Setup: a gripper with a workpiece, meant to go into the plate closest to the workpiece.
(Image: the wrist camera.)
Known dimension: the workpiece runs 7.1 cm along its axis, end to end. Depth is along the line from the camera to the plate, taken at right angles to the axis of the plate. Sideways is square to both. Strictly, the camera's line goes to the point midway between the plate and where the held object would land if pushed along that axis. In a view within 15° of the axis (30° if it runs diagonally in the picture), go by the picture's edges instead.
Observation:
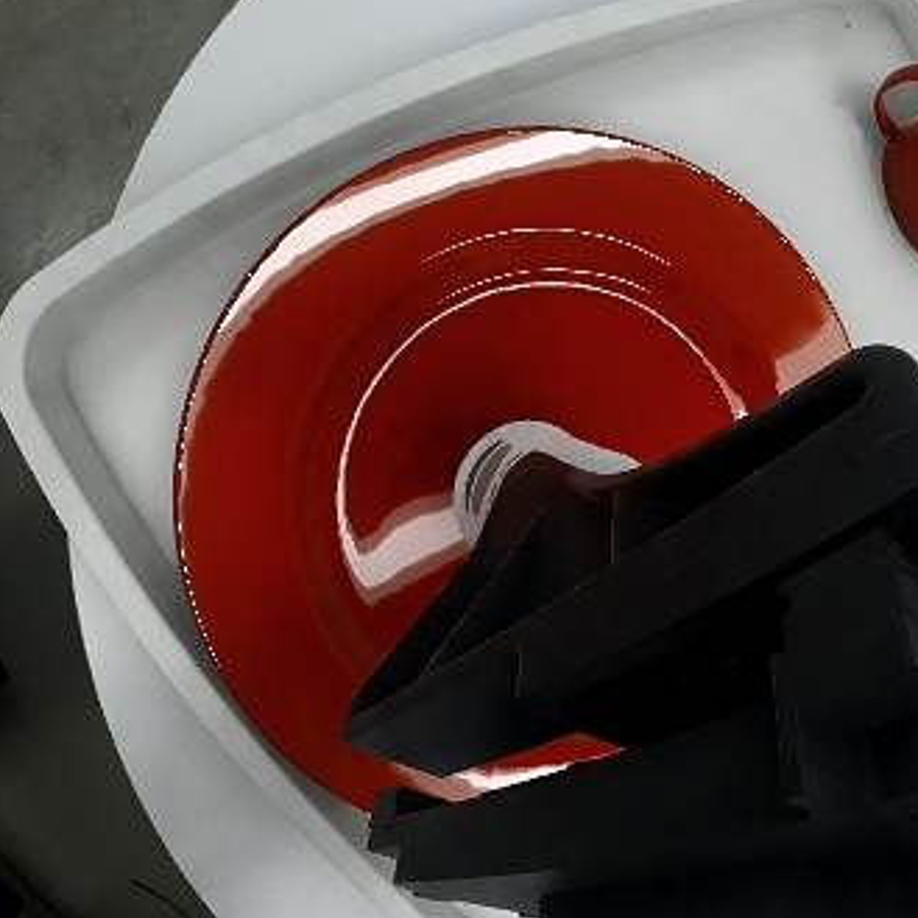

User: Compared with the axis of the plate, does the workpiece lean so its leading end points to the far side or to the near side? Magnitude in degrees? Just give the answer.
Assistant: near side, 6.7°

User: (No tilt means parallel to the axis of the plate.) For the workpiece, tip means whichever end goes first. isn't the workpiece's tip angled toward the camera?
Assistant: yes

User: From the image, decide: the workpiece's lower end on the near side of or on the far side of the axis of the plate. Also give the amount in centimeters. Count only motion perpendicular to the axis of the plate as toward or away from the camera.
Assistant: near side, 2.11 cm

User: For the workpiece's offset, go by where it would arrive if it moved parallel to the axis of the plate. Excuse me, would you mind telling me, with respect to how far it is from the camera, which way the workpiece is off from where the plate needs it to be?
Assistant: Too near the camera
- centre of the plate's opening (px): (570, 526)
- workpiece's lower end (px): (525, 495)
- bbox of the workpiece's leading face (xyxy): [452, 420, 592, 568]
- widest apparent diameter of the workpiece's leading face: 149 px
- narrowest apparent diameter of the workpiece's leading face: 137 px
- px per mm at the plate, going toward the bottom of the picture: 3.1
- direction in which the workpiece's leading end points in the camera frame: [-0.42, -0.15, 0.89]
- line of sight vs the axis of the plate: 21.4°
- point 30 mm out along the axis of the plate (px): (605, 543)
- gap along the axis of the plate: 0.88 cm
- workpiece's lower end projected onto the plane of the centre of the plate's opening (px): (518, 492)
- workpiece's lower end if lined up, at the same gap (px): (579, 531)
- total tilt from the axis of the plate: 6.8°
